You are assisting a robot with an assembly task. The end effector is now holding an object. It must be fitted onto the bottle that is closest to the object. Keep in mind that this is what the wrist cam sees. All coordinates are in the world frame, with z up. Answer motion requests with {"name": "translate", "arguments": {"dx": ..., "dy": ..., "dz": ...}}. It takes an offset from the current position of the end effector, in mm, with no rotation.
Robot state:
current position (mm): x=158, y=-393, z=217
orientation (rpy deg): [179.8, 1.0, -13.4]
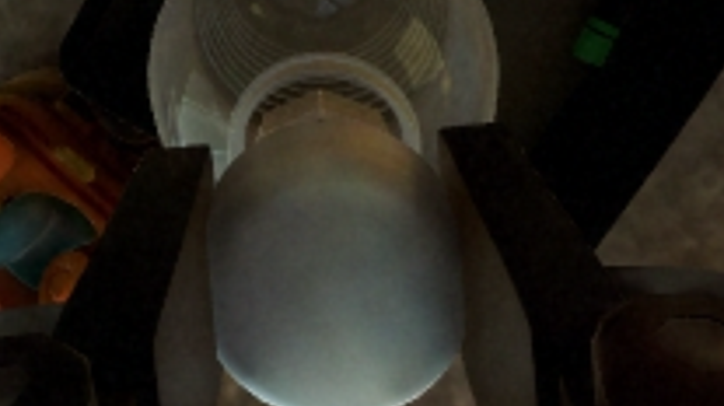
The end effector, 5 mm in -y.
{"name": "translate", "arguments": {"dx": 0, "dy": -5, "dz": 0}}

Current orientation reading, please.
[179.8, 1.0, -13.4]
